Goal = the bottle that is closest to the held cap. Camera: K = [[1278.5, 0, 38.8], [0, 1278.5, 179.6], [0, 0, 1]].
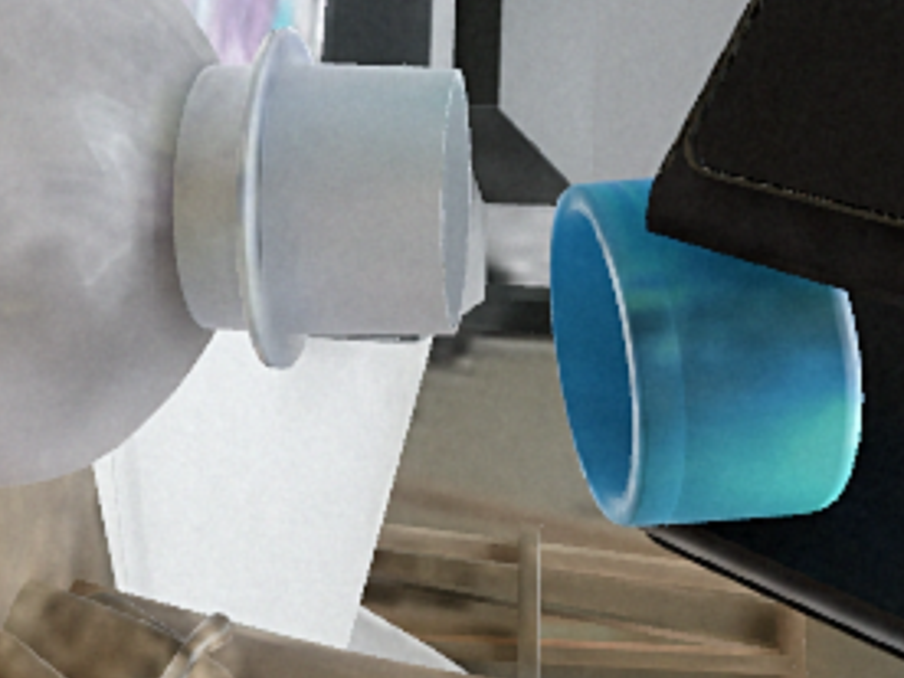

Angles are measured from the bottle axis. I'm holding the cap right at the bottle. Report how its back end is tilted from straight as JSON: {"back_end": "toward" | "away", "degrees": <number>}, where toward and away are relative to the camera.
{"back_end": "away", "degrees": 14}
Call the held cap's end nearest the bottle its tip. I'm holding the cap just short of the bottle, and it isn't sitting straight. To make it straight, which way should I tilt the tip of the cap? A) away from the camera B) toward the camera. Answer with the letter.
A
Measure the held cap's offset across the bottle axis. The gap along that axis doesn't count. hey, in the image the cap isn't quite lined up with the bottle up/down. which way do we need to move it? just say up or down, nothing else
up
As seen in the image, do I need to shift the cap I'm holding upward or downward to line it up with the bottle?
upward
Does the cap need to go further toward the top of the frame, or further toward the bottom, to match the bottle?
Further toward the top
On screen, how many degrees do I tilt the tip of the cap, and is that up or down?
8°, up
